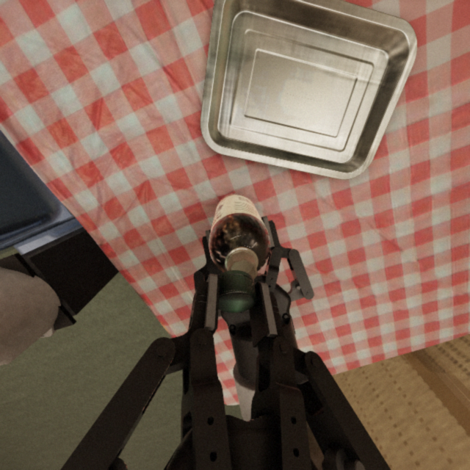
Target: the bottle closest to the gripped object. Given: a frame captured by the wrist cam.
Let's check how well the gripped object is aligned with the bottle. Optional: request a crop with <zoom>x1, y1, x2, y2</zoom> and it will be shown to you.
<zoom>190, 240, 290, 340</zoom>
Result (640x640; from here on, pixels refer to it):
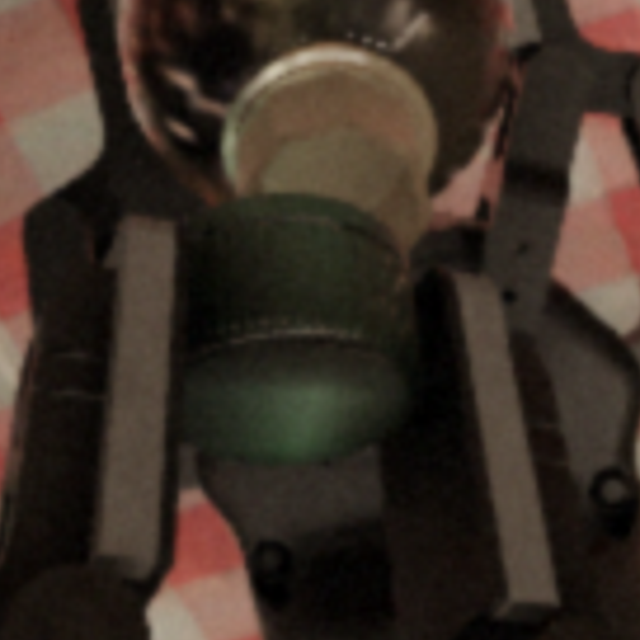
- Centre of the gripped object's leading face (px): [281, 269]
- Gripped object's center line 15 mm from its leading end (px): [284, 386]
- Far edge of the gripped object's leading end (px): [288, 338]
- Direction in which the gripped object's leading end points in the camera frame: [-0.03, -0.66, 0.75]
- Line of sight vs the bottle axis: 32°
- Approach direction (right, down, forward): [-0.02, -0.36, 0.93]
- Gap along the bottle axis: 8 mm
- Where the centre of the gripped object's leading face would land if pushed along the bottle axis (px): [279, 230]
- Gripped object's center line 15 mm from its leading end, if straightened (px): [284, 352]

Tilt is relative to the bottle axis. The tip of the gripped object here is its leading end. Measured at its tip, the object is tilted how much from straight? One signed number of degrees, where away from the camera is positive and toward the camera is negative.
-20°

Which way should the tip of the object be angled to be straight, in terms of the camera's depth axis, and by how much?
Away from the camera, 20°

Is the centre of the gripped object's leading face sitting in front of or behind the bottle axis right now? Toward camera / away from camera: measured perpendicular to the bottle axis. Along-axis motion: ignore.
Behind

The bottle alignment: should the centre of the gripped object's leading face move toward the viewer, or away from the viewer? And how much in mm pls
Toward, 3 mm
